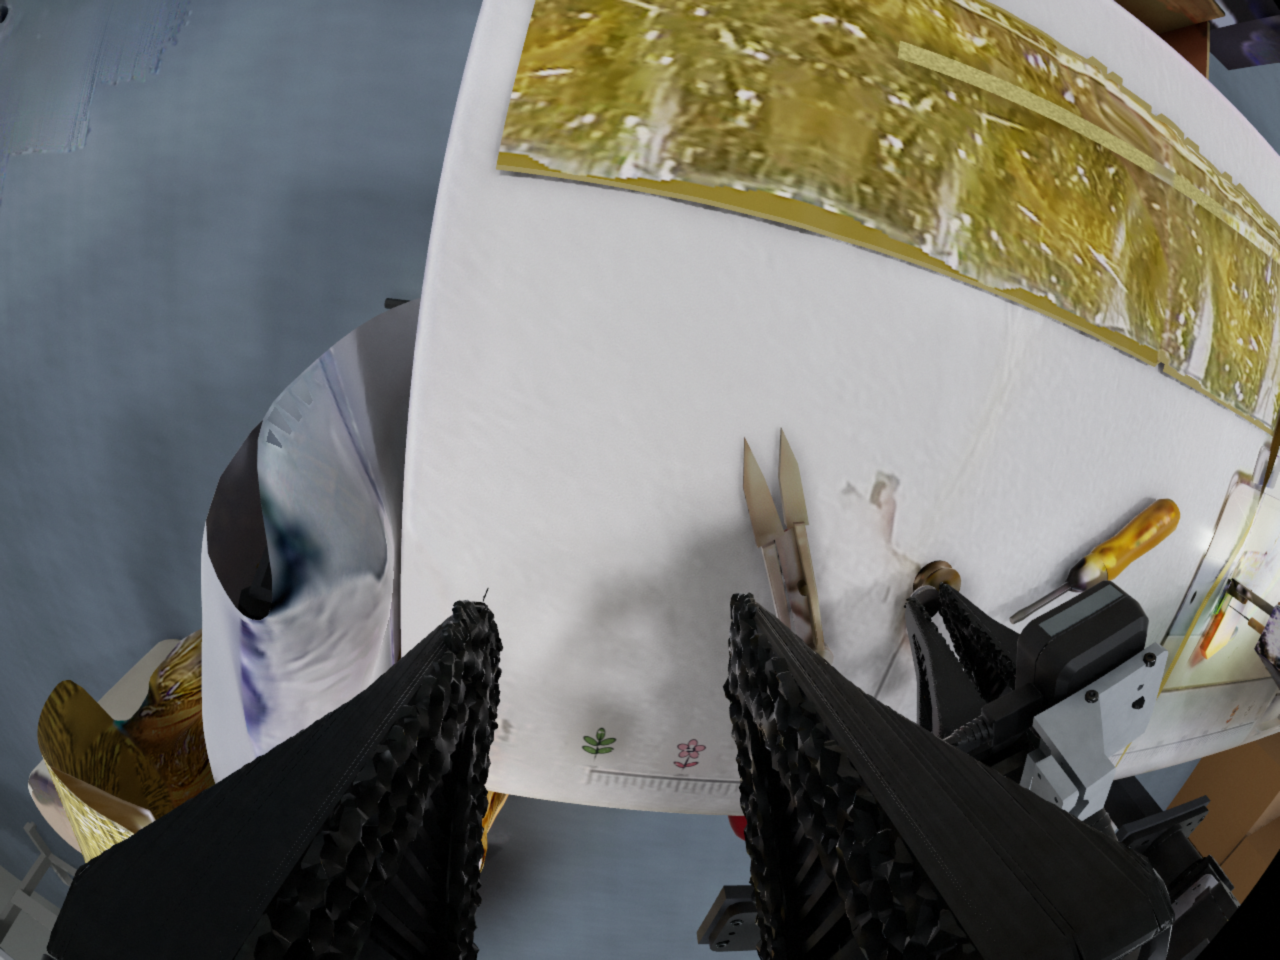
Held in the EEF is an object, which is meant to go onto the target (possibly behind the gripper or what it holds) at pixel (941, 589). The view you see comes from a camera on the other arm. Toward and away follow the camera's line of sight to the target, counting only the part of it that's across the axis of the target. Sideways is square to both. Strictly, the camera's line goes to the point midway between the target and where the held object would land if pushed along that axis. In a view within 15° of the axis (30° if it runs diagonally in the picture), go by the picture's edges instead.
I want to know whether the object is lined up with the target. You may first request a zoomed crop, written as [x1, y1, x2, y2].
[830, 510, 980, 660]
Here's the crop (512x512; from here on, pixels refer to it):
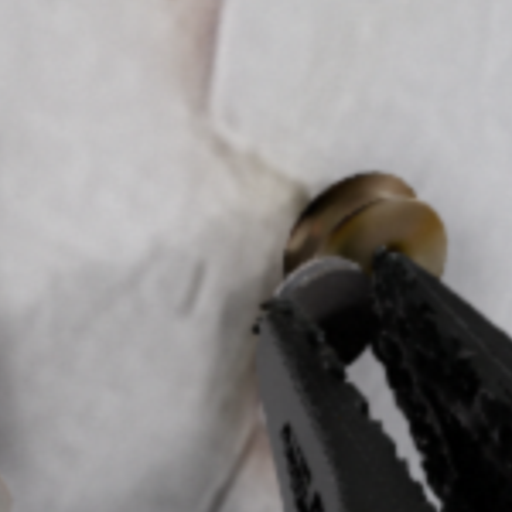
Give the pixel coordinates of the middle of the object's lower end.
[317, 311]
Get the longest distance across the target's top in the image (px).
165 px
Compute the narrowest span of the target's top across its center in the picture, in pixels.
116 px
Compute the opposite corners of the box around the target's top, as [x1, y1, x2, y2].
[307, 197, 448, 343]
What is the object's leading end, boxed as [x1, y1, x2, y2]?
[264, 256, 368, 364]
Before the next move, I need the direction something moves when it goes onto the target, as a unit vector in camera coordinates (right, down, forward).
[-0.04, -0.34, 0.94]
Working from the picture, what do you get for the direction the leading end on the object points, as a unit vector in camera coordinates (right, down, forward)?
[-0.03, -0.26, 0.97]
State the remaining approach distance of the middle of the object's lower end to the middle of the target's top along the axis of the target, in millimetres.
3.0 mm
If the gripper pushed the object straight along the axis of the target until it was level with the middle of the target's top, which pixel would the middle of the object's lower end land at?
[308, 300]
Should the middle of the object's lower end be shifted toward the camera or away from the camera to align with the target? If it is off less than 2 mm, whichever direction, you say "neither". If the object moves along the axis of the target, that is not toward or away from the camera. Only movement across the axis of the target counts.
Away
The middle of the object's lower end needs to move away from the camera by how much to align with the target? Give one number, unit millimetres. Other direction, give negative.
5.7
